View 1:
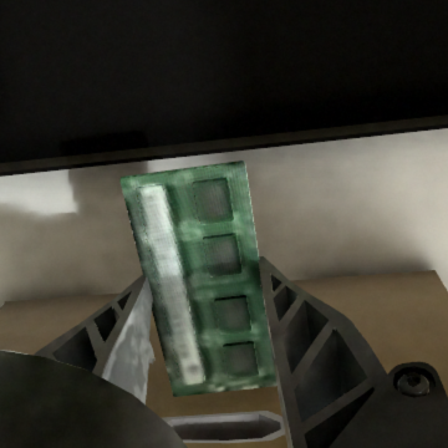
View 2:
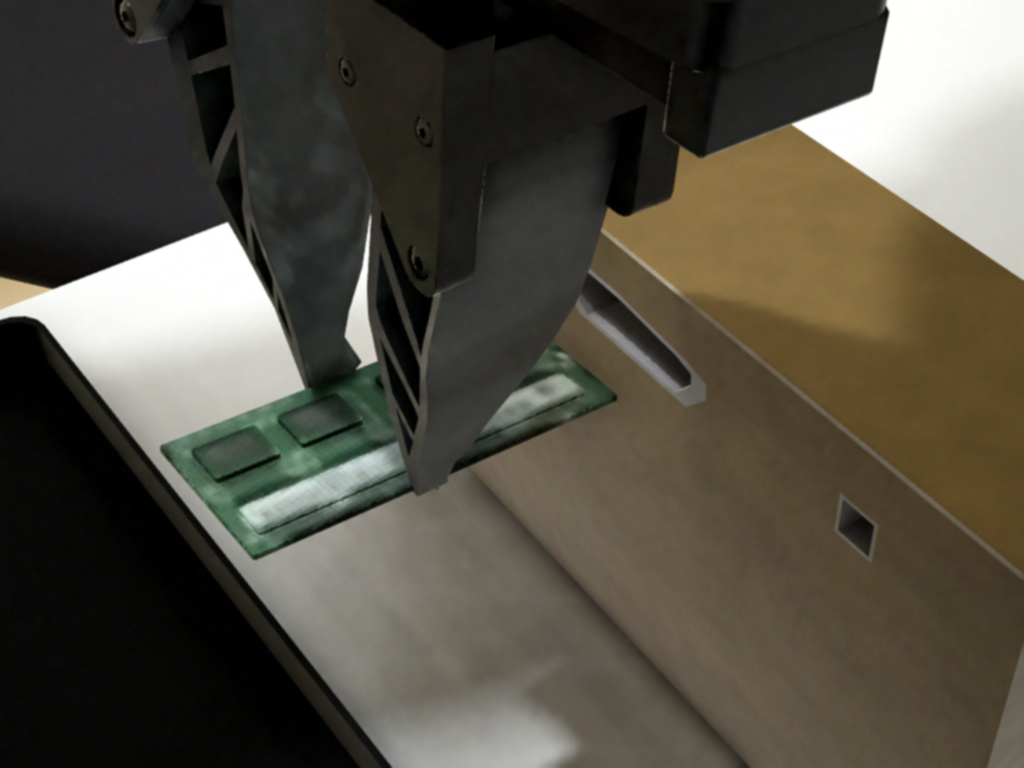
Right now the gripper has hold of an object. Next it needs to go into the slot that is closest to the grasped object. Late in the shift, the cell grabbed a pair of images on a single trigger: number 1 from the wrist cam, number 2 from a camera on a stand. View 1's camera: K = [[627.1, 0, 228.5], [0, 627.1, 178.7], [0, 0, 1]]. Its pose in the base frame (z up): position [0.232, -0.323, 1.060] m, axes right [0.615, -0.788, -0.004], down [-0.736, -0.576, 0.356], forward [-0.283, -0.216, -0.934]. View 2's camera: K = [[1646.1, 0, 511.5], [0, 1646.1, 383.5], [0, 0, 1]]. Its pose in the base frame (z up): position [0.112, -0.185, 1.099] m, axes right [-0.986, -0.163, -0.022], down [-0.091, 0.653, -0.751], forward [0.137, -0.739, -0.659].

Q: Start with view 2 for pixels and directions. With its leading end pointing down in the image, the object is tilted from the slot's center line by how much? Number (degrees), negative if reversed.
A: 2

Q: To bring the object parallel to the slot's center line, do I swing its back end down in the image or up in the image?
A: down

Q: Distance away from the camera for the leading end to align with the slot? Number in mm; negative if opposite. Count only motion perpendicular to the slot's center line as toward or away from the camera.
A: -3.6

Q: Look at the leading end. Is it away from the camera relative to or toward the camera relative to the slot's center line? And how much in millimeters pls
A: away, 3.6 mm

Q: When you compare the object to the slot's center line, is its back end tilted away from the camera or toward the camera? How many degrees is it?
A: toward, 6 degrees
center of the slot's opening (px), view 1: [218, 428]
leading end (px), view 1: [225, 390]
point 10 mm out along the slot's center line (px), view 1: [214, 398]
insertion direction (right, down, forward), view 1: [0.09, 0.93, 0.35]
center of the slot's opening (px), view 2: [626, 328]
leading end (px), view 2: [564, 352]
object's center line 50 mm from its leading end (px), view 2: [304, 459]
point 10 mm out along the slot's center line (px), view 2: [577, 350]
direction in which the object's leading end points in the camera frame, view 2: [0.80, -0.33, 0.50]
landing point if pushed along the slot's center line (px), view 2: [616, 328]
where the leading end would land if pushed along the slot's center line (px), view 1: [228, 422]
